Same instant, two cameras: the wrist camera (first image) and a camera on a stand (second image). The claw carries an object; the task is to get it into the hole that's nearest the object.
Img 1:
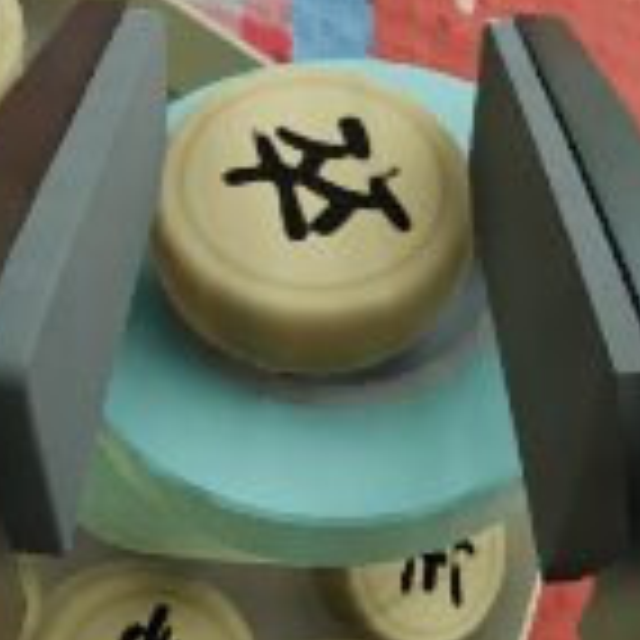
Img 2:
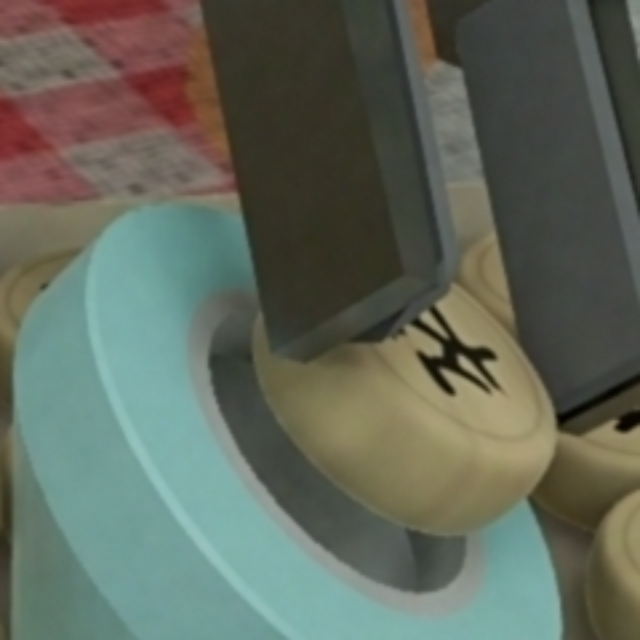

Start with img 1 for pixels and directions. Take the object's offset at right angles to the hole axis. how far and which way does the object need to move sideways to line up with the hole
2.8 mm right

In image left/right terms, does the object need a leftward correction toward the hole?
No

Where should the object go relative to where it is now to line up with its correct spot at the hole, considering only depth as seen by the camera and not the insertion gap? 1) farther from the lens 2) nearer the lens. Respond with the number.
1

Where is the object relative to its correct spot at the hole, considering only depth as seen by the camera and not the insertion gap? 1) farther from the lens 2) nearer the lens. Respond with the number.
2

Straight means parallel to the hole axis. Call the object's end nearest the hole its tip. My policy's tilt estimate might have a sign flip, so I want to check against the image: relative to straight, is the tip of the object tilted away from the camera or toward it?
The tip is tilted away from the camera.

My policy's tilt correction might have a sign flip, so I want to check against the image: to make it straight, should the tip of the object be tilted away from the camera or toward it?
The tip should be tilted toward the camera.

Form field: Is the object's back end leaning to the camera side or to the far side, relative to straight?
The back end leans 4° to the camera side.

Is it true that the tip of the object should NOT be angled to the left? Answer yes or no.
yes

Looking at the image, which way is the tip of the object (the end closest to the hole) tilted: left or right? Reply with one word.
left
